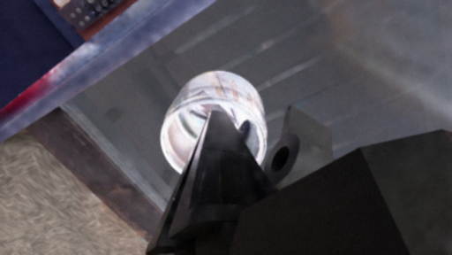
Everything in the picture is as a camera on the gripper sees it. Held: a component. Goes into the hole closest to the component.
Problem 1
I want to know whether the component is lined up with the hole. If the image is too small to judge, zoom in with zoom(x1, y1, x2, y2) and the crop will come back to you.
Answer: zoom(170, 30, 350, 210)
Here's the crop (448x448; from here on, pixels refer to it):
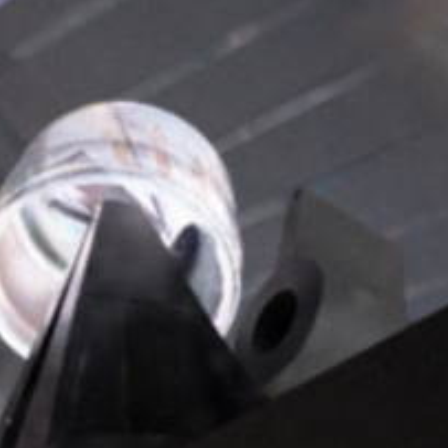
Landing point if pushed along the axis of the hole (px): (293, 317)
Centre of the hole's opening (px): (273, 321)
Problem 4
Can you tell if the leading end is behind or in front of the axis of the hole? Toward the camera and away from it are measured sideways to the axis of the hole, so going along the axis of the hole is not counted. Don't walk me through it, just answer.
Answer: In front
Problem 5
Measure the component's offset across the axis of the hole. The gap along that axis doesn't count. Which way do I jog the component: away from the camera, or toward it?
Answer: away
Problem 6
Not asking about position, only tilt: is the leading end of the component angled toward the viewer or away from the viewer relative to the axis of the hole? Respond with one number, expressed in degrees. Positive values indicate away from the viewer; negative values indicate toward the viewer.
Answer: 5
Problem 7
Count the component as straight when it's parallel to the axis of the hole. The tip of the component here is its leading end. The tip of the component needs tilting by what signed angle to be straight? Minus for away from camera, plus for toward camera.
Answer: +5°
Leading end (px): (196, 264)
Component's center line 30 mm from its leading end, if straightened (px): (91, 206)
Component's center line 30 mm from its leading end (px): (87, 218)
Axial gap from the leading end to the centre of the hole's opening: 30.2 mm
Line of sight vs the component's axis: 67°
